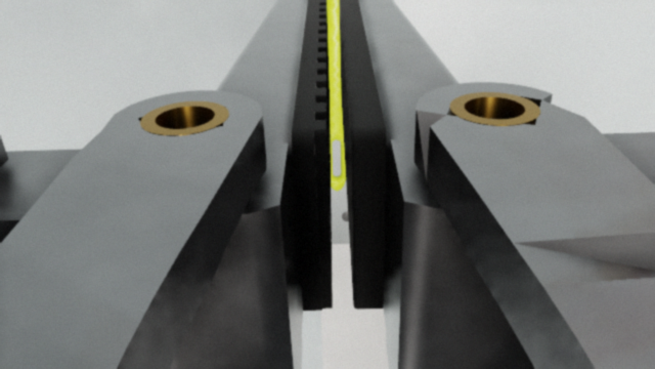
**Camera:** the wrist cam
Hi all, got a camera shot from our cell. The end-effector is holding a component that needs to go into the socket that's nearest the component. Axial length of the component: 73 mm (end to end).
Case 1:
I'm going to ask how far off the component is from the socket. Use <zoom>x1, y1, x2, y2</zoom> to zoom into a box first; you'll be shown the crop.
<zoom>270, 60, 480, 270</zoom>
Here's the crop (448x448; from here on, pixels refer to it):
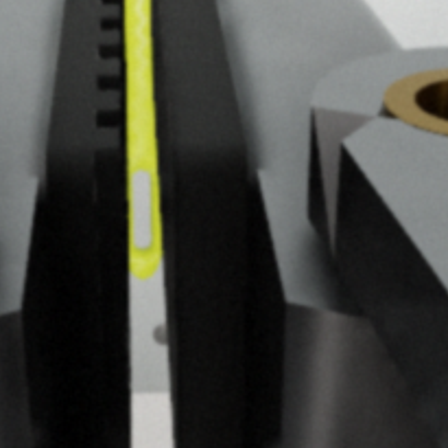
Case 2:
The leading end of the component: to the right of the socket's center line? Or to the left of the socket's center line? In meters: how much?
0.0039 m left
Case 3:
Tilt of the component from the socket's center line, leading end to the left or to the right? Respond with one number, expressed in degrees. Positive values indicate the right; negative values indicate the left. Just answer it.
0
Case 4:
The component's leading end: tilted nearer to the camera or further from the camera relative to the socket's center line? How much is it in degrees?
1° further
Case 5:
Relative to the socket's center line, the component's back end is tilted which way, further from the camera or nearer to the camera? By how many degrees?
1° nearer
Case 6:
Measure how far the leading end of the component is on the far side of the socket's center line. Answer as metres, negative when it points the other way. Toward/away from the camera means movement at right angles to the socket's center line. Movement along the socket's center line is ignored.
-0.0005
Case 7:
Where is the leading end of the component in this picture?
(143, 277)
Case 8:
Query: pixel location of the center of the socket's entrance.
(181, 333)
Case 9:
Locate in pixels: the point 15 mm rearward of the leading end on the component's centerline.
(140, 138)
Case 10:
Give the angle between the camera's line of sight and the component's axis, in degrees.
60
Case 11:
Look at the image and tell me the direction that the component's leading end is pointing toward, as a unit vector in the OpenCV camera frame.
[0.03, 0.87, 0.49]
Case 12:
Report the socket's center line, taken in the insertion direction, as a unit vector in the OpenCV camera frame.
[0.02, 0.88, 0.48]
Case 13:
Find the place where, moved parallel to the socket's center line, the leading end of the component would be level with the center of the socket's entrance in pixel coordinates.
(144, 336)
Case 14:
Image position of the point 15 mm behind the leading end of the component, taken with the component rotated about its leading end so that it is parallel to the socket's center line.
(140, 136)
